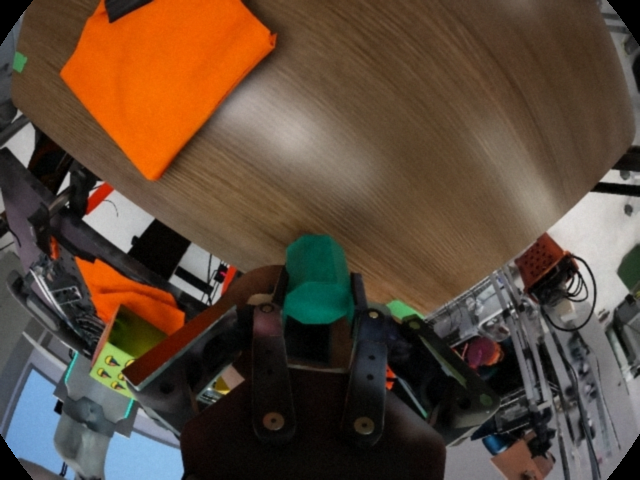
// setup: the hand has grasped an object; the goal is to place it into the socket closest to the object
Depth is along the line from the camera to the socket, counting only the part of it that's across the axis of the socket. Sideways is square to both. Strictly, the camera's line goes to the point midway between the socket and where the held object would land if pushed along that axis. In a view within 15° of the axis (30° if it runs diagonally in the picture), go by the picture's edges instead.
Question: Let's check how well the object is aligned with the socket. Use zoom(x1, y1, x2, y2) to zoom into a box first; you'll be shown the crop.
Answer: zoom(210, 230, 380, 400)
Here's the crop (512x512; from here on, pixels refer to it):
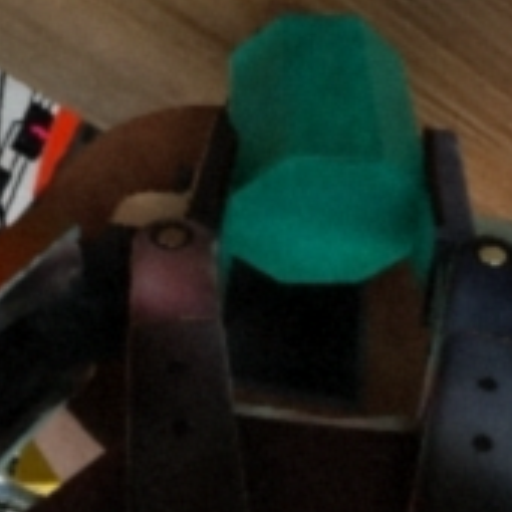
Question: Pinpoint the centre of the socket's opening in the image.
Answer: [265, 283]
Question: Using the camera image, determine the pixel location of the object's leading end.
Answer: [314, 206]
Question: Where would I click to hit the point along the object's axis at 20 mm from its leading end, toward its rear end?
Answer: [322, 143]
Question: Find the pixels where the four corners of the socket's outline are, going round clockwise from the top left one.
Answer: [187, 174], [361, 223], [354, 401], [147, 354]
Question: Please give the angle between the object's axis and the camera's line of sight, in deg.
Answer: 40
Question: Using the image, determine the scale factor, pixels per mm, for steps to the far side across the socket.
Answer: 4.0
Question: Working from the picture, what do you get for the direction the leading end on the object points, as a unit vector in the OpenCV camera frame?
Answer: [-0.10, 0.79, 0.60]
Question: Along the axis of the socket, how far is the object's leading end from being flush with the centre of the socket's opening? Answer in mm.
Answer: 4.1 mm
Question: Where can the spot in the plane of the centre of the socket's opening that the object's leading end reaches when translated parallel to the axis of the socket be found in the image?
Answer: [307, 216]
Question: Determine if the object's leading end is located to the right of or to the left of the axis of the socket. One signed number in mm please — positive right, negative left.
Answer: 0.2
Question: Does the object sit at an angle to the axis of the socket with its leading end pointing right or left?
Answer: right
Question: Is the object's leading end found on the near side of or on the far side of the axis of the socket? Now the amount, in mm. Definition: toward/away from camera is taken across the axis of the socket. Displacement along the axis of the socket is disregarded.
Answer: 21.5 mm to the far side
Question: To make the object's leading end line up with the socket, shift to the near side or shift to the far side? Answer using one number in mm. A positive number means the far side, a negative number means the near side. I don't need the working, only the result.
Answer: -21.5
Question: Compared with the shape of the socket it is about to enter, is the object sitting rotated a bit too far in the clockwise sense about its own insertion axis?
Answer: No
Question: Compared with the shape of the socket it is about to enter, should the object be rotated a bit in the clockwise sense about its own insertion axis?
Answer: Yes
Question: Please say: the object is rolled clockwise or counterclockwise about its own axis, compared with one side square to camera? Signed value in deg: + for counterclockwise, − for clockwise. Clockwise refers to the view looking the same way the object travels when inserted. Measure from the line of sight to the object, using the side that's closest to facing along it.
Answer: 9
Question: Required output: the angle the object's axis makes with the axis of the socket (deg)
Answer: 15
